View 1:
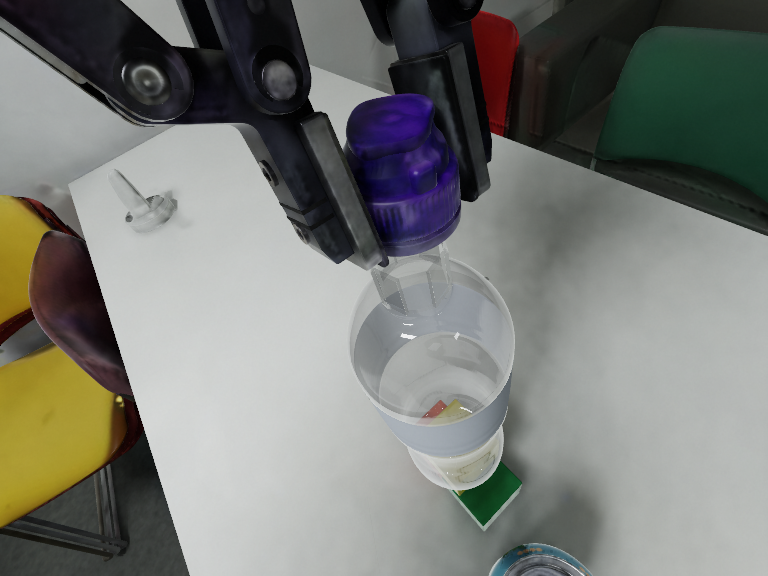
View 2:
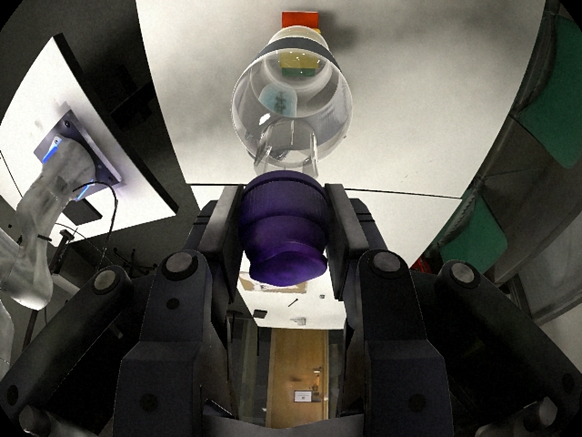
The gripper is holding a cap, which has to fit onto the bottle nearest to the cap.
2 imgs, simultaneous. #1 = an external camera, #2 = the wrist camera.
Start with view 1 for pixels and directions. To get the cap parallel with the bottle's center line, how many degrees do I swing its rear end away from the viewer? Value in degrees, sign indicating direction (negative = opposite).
-3

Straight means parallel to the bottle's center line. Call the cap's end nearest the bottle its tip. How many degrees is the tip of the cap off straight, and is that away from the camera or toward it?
3°, toward the camera

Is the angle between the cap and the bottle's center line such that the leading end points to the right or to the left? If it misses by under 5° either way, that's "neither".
neither

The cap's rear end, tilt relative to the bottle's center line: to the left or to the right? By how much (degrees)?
3° right

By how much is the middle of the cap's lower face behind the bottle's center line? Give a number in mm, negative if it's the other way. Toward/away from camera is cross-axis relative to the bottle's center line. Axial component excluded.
-2

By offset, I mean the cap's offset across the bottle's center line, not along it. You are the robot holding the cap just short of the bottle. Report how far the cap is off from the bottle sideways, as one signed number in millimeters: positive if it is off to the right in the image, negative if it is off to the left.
+1 mm

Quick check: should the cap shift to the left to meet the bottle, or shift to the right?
It should shift to the left.
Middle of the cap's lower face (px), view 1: x=402, y=216
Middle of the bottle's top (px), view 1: x=405, y=248
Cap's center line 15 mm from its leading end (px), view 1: x=394, y=170
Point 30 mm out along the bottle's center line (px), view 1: x=385, y=168
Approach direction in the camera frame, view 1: [0.22, 0.59, 0.78]
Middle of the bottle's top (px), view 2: x=286, y=171
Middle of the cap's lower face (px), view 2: x=284, y=203
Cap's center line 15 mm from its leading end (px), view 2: x=284, y=236
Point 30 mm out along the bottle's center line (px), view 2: x=280, y=232
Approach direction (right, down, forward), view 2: [0.04, -0.78, 0.62]
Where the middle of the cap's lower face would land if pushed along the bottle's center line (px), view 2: x=286, y=176
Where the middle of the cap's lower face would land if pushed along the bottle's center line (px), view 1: x=411, y=251
